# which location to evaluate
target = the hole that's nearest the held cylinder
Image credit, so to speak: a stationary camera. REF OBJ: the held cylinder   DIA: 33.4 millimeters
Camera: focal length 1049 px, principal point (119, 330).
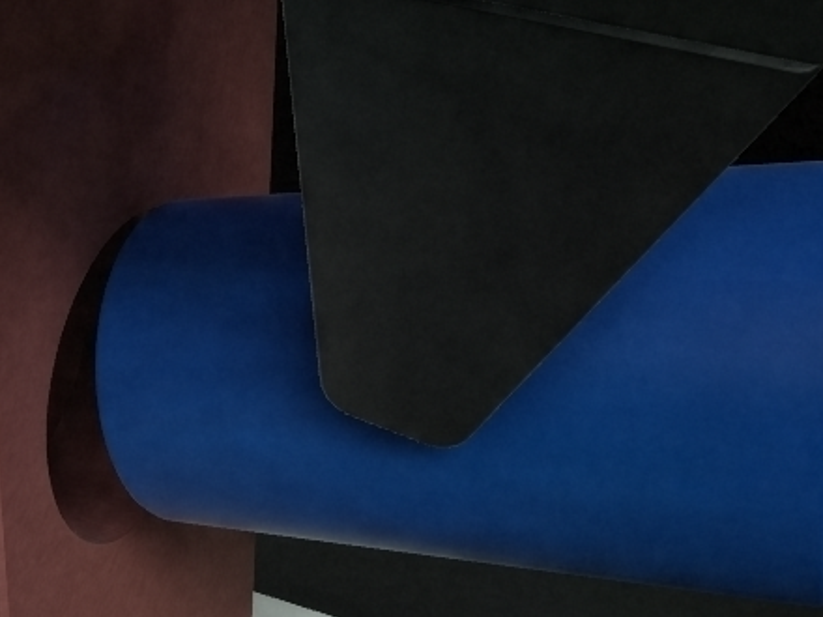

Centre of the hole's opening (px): (140, 377)
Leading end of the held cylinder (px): (179, 359)
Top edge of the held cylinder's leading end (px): (192, 205)
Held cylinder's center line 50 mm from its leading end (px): (720, 378)
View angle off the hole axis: 64°
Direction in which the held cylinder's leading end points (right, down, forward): [-0.84, -0.02, 0.55]
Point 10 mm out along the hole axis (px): (224, 397)
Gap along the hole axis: 4.1 mm
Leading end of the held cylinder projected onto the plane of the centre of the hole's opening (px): (145, 352)
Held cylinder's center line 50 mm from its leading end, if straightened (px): (709, 477)

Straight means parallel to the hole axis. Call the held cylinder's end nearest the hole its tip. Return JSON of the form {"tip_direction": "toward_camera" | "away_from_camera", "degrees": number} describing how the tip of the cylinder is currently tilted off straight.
{"tip_direction": "away_from_camera", "degrees": 6}

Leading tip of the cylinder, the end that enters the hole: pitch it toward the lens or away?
Toward the lens

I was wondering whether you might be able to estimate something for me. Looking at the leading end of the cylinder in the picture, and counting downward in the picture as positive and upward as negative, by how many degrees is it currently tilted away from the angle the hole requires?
+9°
